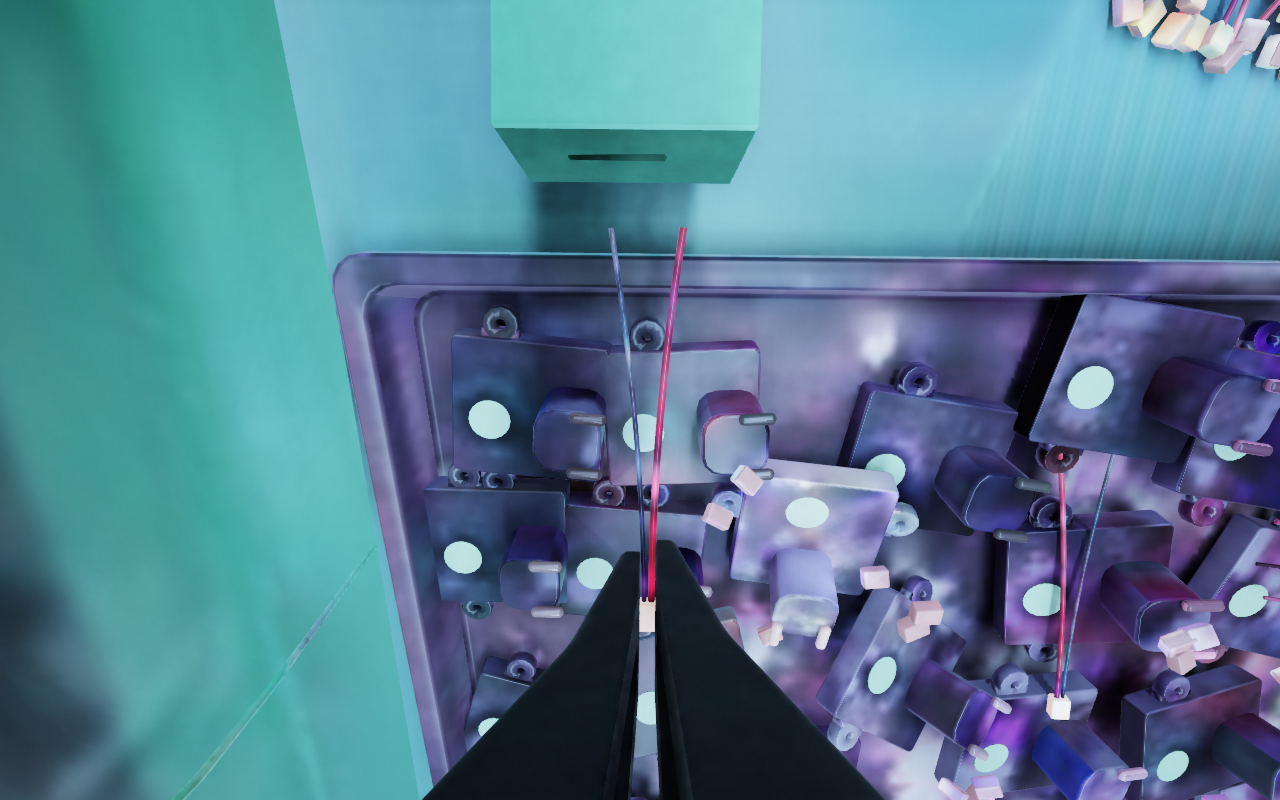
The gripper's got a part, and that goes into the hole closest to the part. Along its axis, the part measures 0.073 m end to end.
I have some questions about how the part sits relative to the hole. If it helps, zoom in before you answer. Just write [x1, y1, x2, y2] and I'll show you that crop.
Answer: [410, 120, 890, 600]
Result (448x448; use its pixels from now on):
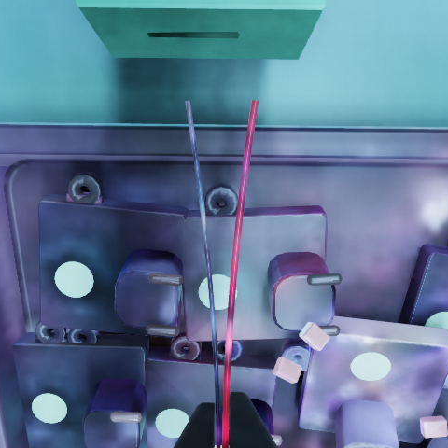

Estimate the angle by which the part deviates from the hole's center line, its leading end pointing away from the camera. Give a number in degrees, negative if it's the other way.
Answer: -10

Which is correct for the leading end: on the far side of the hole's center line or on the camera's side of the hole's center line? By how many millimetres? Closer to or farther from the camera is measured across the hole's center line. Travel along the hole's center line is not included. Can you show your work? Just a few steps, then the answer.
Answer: Leading end at [221, 99], hole at [193, 34]
Gap along the axis ≈ 9.1 mm
Pushed straight in, it lands at [222, 44]
Its miss has a component of 9.3 px away from the camera
Scale that way ≈ 1.88 px/mm
Offset = 9.3 / 1.88 = 4.9 mm
Answer: 4.9 mm to the far side

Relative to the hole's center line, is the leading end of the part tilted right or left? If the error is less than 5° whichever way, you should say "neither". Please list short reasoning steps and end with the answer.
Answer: Leading end at [221, 99]
50 mm back along its center line: [219, 370]
If it were straight, that would be at [217, 387]
The difference has a component of 3.3 px right
At about 5.41 px/mm, that's 3.3 / 5.41 = 0.6 mm
Its tail end leans asin(0.6 / 50) = 1° that way, so its leading end points left
Answer: neither
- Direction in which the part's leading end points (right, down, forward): [0.00, -0.97, -0.25]
